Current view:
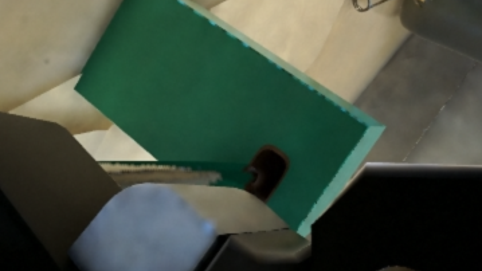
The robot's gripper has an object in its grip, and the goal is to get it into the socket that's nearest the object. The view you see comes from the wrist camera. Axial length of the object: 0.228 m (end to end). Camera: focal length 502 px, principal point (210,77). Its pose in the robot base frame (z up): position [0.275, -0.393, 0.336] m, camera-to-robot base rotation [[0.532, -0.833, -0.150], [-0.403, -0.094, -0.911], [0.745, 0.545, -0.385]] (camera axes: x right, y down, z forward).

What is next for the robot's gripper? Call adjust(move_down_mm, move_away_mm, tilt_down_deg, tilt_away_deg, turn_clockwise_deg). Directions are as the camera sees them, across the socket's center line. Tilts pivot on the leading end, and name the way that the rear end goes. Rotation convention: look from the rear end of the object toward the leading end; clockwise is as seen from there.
adjust(-0.7, -3.9, 5, 0, 0)
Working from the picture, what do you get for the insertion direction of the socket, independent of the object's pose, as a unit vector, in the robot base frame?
[0.00, -1.00, 0.00]
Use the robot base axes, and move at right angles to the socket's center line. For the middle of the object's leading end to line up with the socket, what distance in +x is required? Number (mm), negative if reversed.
3.6
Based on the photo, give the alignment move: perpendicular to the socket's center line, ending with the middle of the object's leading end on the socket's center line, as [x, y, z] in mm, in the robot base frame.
[3.6, 0.0, 1.8]
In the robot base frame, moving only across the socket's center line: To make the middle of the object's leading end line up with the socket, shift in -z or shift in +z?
+z
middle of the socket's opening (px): (260,179)
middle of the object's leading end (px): (244,186)
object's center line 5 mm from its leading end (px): (237,186)
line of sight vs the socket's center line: 19°
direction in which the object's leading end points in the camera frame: [0.43, 0.18, 0.88]
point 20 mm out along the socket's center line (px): (237,185)
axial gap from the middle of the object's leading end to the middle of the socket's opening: 4.9 mm
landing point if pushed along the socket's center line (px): (249,184)
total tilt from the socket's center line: 5°
